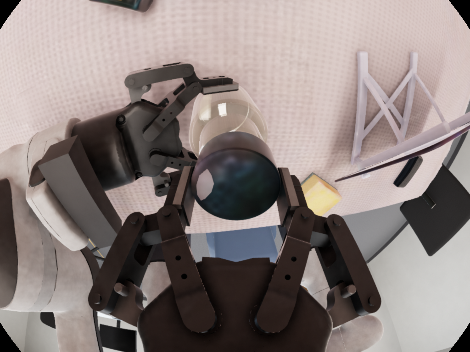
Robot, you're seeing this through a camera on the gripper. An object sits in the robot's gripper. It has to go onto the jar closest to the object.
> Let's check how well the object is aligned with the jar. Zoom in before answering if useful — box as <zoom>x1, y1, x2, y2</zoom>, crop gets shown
<zoom>150, 100, 280, 230</zoom>
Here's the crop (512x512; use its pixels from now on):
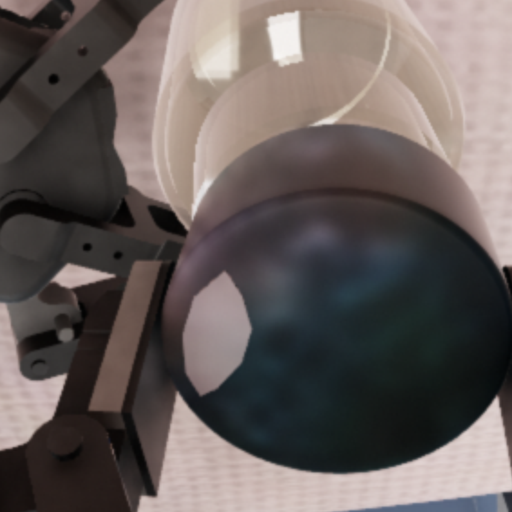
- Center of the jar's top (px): [329, 229]
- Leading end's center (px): [339, 266]
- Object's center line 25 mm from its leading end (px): [338, 343]
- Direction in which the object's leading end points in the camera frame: [0.01, -0.56, 0.83]
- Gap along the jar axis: 8.3 mm
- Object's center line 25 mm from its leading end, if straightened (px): [358, 355]
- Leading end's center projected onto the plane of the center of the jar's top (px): [333, 241]

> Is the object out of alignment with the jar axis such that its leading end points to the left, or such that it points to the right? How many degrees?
Right, 7°

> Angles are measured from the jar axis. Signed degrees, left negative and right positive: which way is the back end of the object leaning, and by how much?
-7°

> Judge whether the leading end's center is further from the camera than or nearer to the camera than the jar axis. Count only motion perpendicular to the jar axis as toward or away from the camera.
Further

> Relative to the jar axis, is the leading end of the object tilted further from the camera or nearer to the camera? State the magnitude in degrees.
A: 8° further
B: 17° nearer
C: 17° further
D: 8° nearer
A

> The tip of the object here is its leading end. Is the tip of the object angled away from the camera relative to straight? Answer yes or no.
yes
